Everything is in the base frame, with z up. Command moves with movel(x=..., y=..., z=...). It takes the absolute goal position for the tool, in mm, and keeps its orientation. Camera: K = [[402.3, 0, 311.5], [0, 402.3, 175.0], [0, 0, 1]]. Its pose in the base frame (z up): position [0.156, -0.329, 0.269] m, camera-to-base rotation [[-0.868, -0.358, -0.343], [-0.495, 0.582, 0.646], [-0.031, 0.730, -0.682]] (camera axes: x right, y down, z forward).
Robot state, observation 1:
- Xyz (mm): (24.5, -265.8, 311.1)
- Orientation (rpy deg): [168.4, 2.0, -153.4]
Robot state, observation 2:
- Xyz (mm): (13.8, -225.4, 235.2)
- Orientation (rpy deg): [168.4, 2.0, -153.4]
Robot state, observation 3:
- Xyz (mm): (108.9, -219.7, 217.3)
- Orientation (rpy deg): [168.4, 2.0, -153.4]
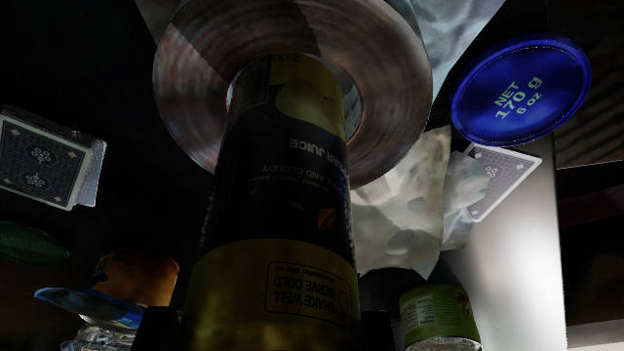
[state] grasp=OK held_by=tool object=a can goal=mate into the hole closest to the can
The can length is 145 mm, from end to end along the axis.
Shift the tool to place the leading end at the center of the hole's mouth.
movel(x=99.1, y=-206.0, z=212.2)

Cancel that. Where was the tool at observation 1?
(24.5, -265.8, 311.1)

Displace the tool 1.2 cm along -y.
movel(x=108.9, y=-231.7, z=217.3)
